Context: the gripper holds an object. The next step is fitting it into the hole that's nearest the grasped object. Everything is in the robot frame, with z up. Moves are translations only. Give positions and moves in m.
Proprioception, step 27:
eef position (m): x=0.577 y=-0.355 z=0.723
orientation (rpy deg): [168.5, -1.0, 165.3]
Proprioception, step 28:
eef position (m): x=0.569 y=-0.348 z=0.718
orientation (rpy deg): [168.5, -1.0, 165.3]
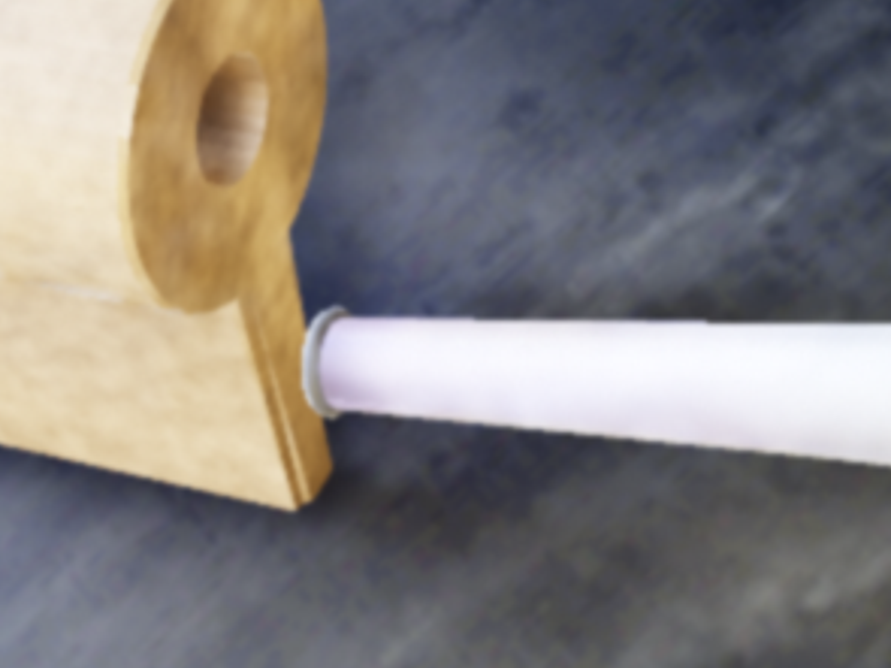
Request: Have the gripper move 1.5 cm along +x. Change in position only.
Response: x=0.015 y=0.000 z=0.000
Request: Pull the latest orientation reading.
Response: [168.5, -1.0, 165.3]
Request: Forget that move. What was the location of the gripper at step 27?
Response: x=0.577 y=-0.355 z=0.723
